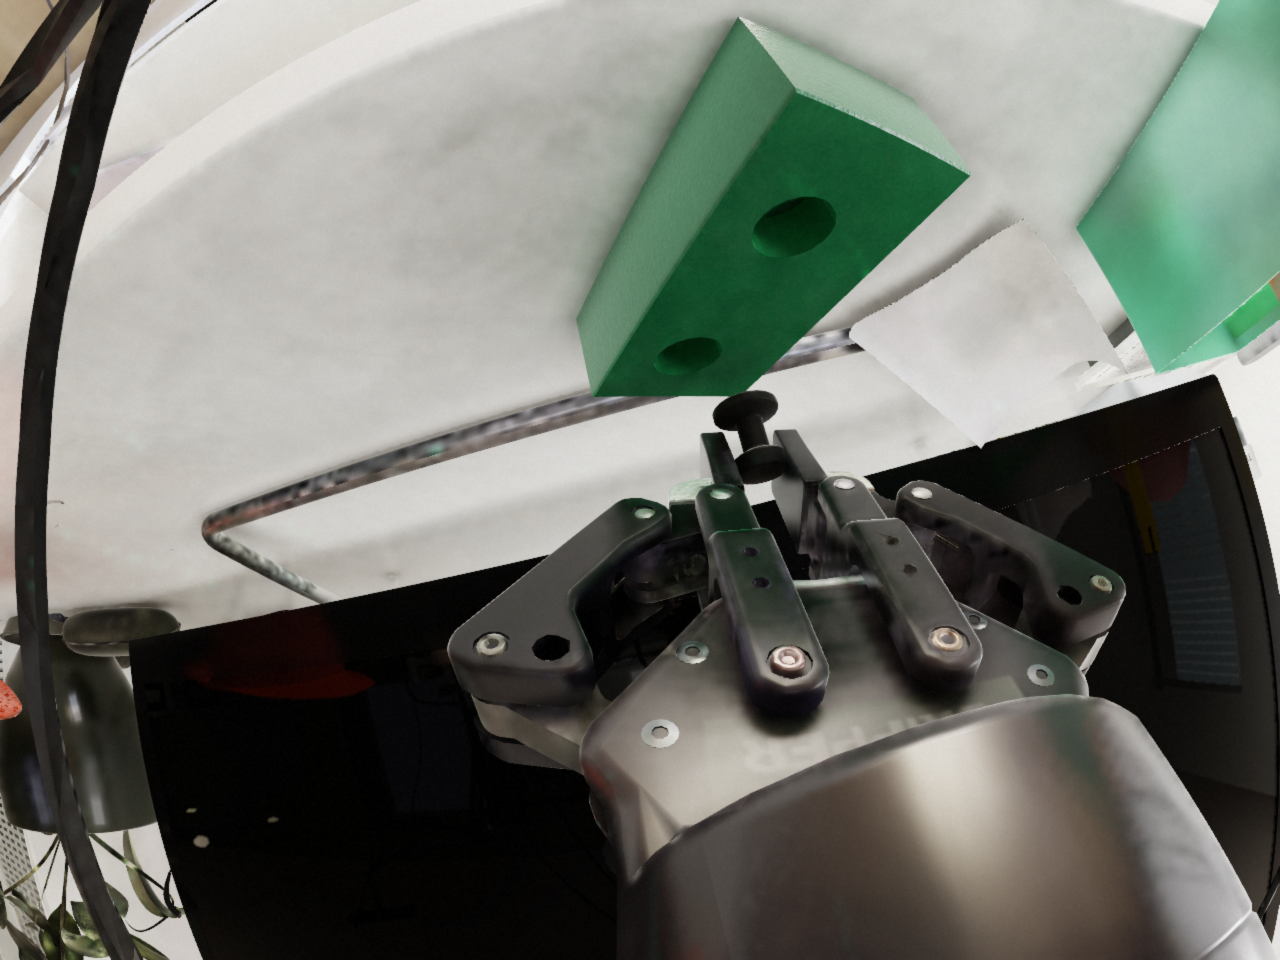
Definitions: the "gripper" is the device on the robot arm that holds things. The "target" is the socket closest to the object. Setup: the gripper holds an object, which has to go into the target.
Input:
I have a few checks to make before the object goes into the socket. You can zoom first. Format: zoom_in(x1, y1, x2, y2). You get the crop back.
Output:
zoom_in(600, 280, 830, 510)
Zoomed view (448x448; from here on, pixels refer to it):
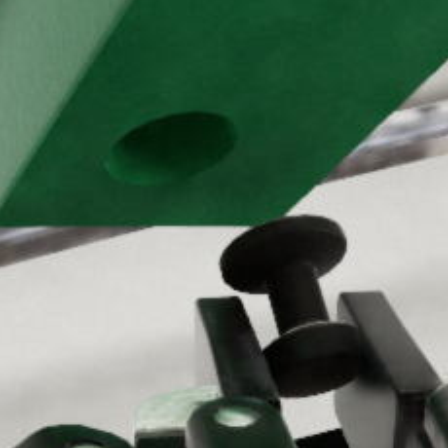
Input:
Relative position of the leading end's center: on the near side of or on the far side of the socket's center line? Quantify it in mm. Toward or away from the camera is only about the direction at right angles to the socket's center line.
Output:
far side, 9.9 mm
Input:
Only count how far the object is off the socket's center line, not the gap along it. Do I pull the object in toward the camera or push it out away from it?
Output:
Pull it in toward the camera, 9.9 mm.
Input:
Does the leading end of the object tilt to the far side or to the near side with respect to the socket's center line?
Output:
far side
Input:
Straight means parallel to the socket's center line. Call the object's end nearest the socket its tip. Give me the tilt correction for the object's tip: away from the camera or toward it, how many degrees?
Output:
Toward the camera, 4°
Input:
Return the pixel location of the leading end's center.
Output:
(280, 246)
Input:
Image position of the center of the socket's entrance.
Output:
(172, 150)
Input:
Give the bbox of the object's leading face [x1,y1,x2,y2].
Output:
[217, 212, 342, 278]
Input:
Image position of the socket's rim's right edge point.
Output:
(237, 130)
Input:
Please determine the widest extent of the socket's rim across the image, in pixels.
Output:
135 px
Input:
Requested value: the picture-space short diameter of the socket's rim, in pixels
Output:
65 px
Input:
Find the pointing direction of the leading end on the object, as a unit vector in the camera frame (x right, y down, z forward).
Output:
[-0.18, -0.91, 0.37]
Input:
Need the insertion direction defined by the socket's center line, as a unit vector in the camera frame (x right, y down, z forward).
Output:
[-0.21, -0.93, 0.31]
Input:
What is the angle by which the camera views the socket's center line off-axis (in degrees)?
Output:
61°
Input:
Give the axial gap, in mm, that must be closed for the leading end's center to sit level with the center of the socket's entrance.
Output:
16.1 mm
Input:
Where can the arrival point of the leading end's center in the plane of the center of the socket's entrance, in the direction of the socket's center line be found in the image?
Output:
(251, 157)
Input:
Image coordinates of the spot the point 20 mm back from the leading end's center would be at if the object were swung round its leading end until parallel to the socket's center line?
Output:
(318, 367)
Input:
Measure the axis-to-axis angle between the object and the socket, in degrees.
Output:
4°
